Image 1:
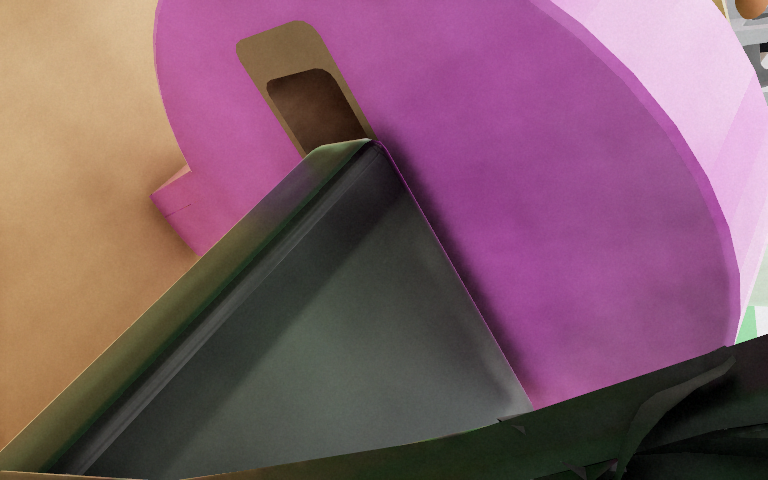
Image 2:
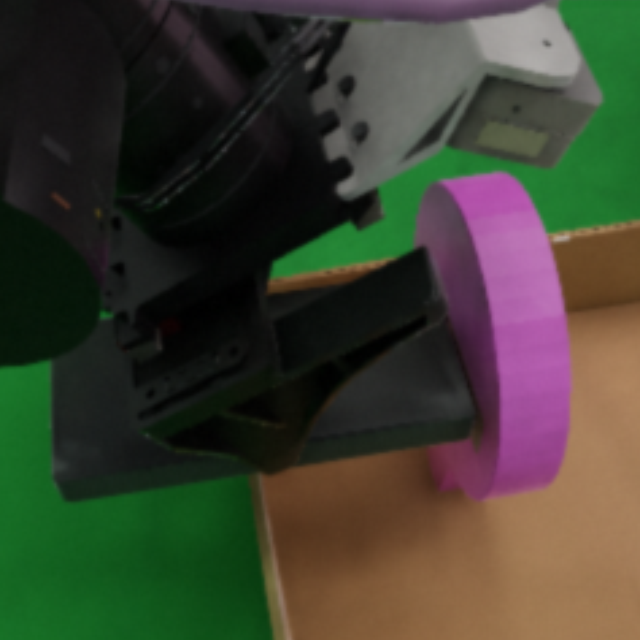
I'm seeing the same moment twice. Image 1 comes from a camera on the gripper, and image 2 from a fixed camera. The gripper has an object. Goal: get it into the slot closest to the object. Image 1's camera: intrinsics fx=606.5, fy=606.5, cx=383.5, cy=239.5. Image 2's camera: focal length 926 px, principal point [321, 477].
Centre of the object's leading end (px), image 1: [441, 288]
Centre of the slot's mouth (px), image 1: [390, 238]
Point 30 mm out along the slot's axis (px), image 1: [307, 342]
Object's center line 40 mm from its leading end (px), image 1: [329, 446]
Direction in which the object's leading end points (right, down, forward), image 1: [0.55, -0.66, 0.52]
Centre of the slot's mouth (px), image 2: [449, 345]
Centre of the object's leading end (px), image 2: [451, 351]
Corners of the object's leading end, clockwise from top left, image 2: [431, 269], [478, 413], [473, 439], [428, 298]
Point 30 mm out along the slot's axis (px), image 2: [381, 356]
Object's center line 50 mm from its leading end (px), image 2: [331, 369]
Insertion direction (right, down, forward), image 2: [0.98, -0.17, 0.07]
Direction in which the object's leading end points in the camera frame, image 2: [0.99, -0.16, 0.07]
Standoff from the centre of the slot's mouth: 3.2 mm
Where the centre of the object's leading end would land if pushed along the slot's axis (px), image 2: [459, 350]
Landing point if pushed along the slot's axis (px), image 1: [448, 278]

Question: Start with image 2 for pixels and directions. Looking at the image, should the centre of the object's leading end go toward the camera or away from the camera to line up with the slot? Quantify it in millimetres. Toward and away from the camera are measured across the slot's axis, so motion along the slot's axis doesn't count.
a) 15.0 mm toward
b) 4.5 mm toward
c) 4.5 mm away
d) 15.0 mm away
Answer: d

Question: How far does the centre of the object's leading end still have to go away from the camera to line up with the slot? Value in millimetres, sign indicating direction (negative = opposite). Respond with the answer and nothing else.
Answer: +15.0

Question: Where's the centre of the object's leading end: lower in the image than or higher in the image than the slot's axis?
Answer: Lower

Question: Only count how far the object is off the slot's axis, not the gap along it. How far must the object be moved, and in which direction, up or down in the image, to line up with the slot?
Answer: 2.5 mm up

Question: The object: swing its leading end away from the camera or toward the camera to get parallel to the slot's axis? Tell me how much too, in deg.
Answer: 0°

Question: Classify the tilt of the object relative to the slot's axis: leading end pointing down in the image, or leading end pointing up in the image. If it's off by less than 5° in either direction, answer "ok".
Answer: ok

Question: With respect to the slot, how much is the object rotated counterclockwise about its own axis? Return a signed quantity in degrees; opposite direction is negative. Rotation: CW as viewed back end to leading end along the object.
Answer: +2

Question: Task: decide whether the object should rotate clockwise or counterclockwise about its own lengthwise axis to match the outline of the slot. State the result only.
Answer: Clockwise

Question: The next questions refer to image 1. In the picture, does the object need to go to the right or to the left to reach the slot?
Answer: It needs to go to the left.

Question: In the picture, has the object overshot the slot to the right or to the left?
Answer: It has overshot to the right.
